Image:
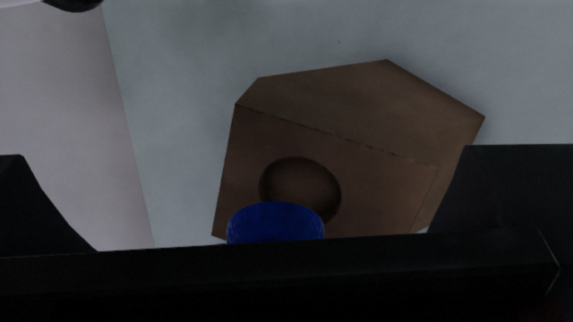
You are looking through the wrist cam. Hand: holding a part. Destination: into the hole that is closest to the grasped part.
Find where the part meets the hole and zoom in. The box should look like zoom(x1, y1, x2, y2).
zoom(170, 32, 460, 322)
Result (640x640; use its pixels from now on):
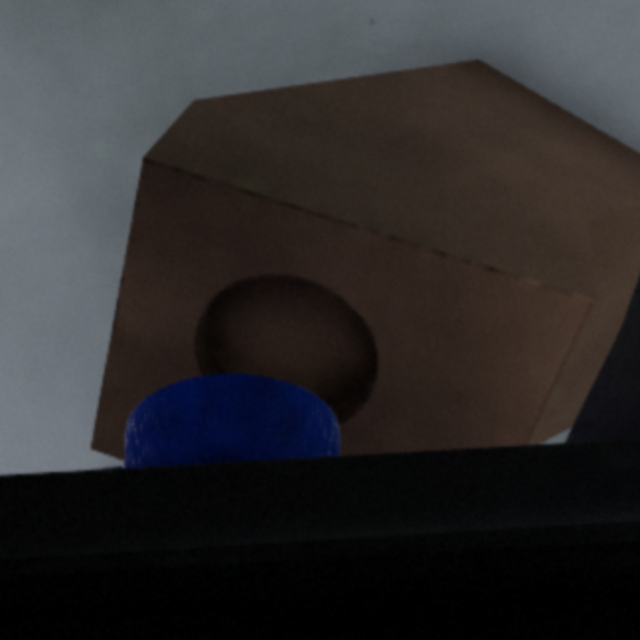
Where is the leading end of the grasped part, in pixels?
[232, 435]
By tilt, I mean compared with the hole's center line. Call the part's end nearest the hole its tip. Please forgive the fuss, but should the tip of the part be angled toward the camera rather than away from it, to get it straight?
No
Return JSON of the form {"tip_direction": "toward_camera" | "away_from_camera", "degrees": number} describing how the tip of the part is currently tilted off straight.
{"tip_direction": "toward_camera", "degrees": 16}
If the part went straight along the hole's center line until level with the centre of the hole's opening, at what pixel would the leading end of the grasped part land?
[283, 315]
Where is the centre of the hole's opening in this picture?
[284, 357]
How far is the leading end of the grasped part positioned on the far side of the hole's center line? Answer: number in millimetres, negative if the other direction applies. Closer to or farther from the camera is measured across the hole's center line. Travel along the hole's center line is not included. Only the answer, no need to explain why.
-8
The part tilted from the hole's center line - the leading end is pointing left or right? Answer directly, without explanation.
Left
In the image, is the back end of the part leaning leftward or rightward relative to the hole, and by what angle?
Rightward, 19°
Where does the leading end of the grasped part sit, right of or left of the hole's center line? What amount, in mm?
Left, 3 mm
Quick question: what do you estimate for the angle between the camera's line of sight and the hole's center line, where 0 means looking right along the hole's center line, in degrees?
35 deg
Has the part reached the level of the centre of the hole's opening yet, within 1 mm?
No
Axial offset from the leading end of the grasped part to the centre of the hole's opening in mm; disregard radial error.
34 mm
